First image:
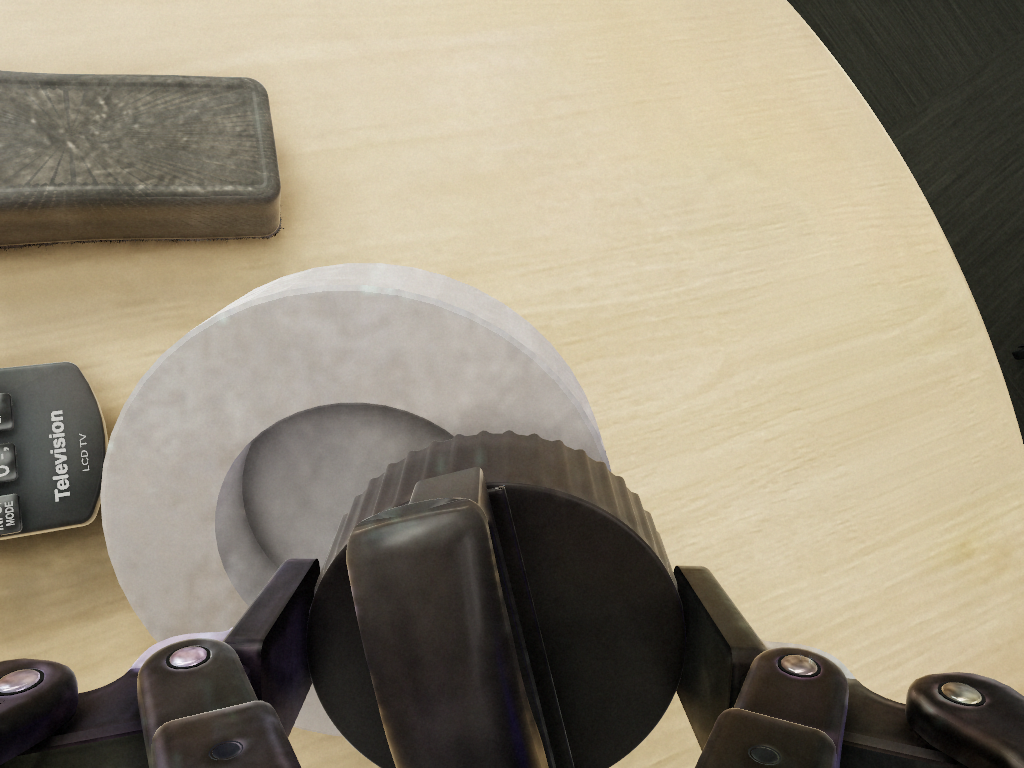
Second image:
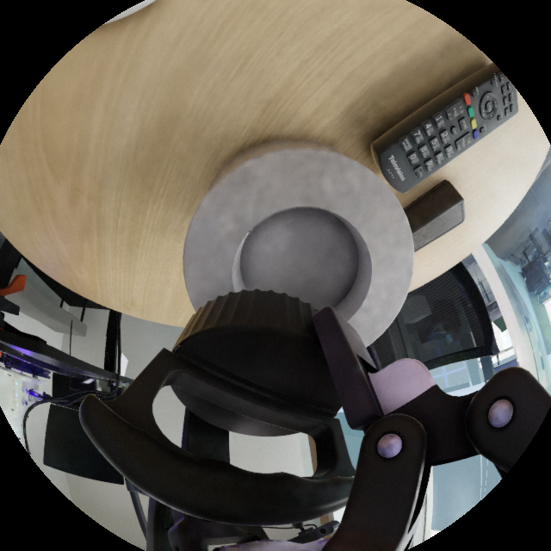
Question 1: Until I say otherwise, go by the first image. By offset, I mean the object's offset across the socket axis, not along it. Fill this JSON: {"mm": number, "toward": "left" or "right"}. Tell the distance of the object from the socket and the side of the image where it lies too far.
{"mm": 31.0, "toward": "right"}

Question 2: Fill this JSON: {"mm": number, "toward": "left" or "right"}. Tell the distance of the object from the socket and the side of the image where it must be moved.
{"mm": 31.0, "toward": "left"}

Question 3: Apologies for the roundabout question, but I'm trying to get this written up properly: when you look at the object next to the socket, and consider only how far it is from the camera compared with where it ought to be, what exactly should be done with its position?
Move it farther from the camera

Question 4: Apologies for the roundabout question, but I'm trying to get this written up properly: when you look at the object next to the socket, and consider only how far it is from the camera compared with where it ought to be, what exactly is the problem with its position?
It's too close to the camera

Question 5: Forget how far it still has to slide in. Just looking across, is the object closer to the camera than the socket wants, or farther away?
closer
